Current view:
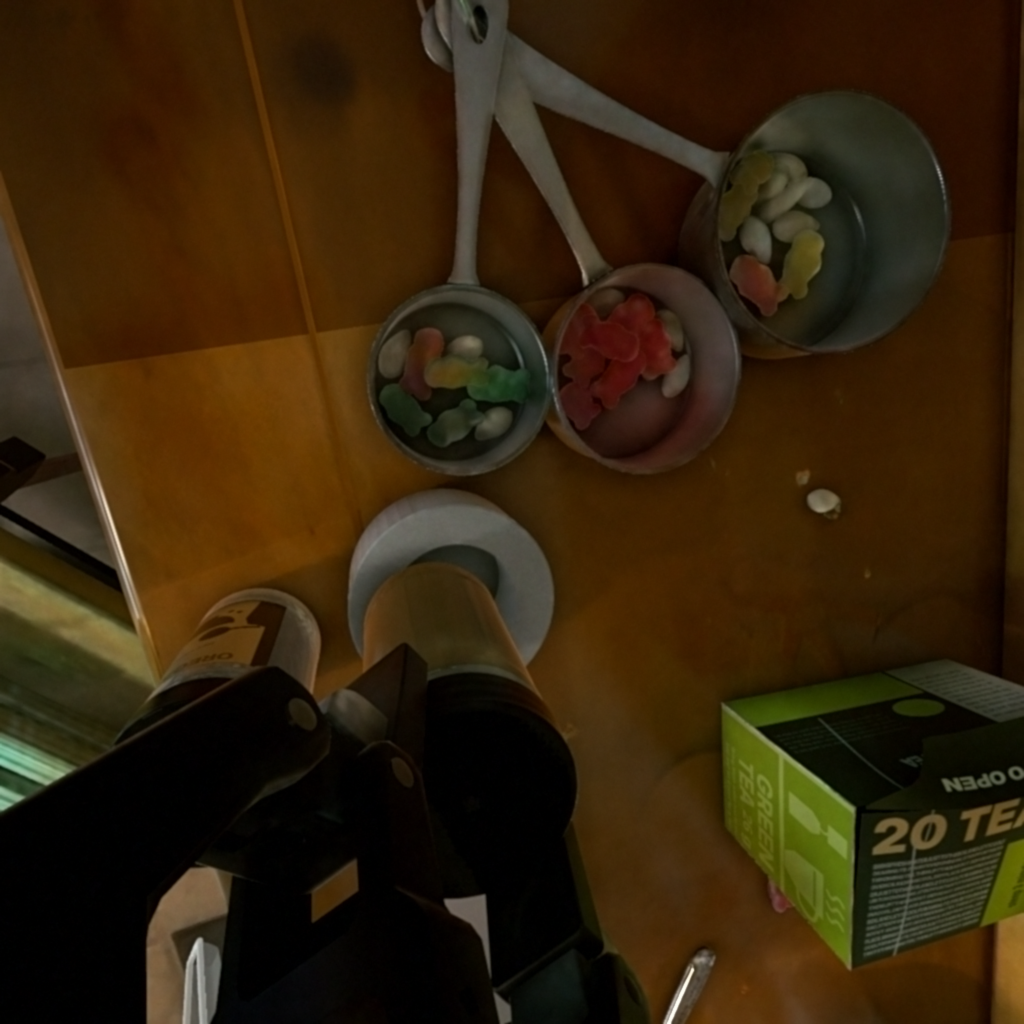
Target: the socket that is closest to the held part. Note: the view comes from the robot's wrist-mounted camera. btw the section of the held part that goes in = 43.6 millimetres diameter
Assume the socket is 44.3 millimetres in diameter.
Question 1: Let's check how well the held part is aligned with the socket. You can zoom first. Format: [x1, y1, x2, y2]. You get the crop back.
[230, 440, 600, 810]
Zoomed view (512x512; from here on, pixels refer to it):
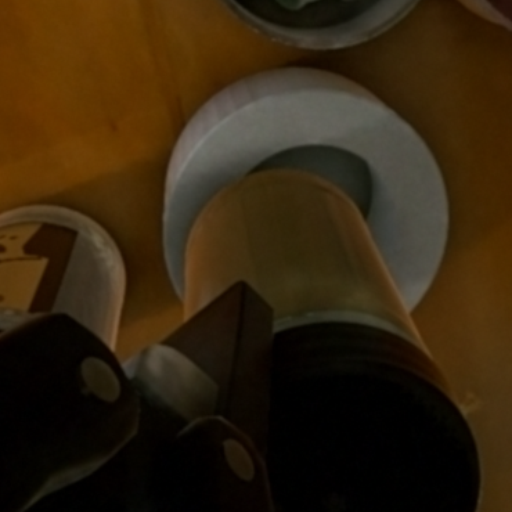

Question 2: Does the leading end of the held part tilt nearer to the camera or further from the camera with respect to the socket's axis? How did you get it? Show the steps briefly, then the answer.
Leading end at [278, 252]
50 mm back along its center line: [301, 361]
If it were straight, that would be at [308, 349]
The difference has a component of 8.8 px further from the camera
At about 4.86 px/mm, that's 8.8 / 4.86 = 1.8 mm
Its back end leans asin(1.8 / 50) = 2° that way, so its leading end points nearer to the camera
Answer: Nearer

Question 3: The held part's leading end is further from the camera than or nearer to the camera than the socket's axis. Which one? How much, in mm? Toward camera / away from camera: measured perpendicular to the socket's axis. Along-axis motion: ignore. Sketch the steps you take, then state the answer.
Leading end at [278, 252], socket at [311, 230]
Gap along the axis ≈ 4.8 mm
Pushed straight in, it lands at [276, 245]
Its miss has a component of 1.0 px further from the camera
Scale that way ≈ 3.78 px/mm
Offset = 1.0 / 3.78 = 0.3 mm
Answer: Further, 0.3 mm
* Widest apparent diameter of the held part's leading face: 181 px
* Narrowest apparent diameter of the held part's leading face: 163 px
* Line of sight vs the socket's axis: 21°
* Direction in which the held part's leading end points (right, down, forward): [-0.21, -0.23, 0.95]
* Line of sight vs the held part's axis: 24°
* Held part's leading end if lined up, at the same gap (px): [314, 237]
